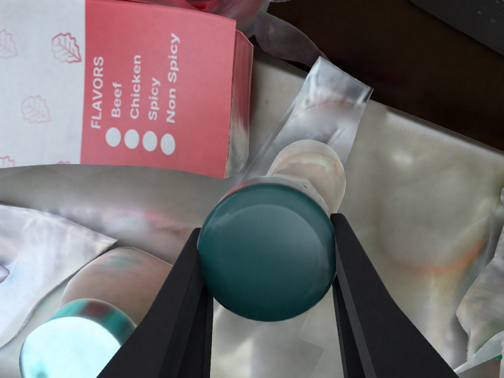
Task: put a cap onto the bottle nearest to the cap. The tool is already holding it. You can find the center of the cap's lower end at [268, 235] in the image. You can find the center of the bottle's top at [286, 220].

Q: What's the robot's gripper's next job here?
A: Move the cap 5 mm right. Then slide it straight on.
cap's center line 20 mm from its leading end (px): [267, 254]
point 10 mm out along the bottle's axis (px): [286, 226]
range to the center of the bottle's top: 15.4 cm
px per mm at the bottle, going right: 2.9
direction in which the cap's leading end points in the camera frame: [0.06, -0.13, 0.99]
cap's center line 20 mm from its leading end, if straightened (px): [265, 254]
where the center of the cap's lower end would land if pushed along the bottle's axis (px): [271, 218]
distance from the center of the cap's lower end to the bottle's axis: 5 mm
